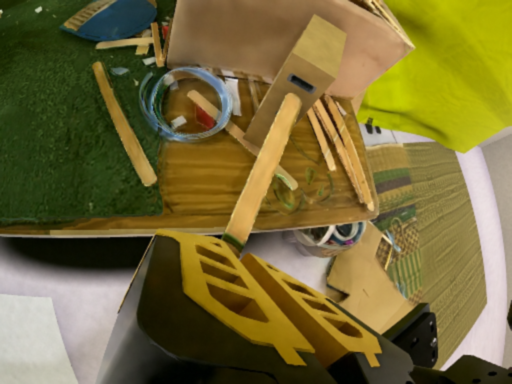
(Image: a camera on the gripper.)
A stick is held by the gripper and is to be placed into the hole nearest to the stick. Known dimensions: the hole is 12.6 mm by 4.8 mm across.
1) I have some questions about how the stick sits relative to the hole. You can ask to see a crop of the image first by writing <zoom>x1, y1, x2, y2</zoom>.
<zoom>260, 70, 370, 180</zoom>
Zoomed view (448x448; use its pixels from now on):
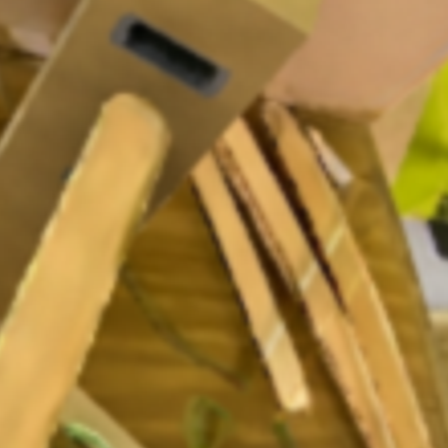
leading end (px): x=146, y=103
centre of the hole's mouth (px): x=170, y=56
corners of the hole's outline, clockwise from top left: x=134, y=18, x=221, y=70, x=203, y=92, x=118, y=43
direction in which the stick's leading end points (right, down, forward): [0.37, -0.88, 0.31]
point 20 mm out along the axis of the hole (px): x=128, y=156
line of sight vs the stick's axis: 48°
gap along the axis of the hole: 5.4 mm
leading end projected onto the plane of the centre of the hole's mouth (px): x=157, y=78
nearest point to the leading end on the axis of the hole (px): x=159, y=80

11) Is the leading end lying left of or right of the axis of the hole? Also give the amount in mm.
0.4 mm left

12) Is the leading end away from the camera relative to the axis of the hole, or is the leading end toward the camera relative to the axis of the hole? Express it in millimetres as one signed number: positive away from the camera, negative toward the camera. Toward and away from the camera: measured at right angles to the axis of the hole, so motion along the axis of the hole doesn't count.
4.4

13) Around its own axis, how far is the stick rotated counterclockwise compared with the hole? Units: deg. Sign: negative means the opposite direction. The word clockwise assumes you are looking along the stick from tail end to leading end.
-9

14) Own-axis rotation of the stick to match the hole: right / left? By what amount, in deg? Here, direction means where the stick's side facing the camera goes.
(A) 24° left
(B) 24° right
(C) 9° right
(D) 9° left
D

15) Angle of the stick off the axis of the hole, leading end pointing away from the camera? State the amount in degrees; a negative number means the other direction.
-6

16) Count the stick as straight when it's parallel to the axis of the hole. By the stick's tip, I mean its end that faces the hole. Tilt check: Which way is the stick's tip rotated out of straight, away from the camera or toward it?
The tip is rotated 6° toward the camera.
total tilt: 6°
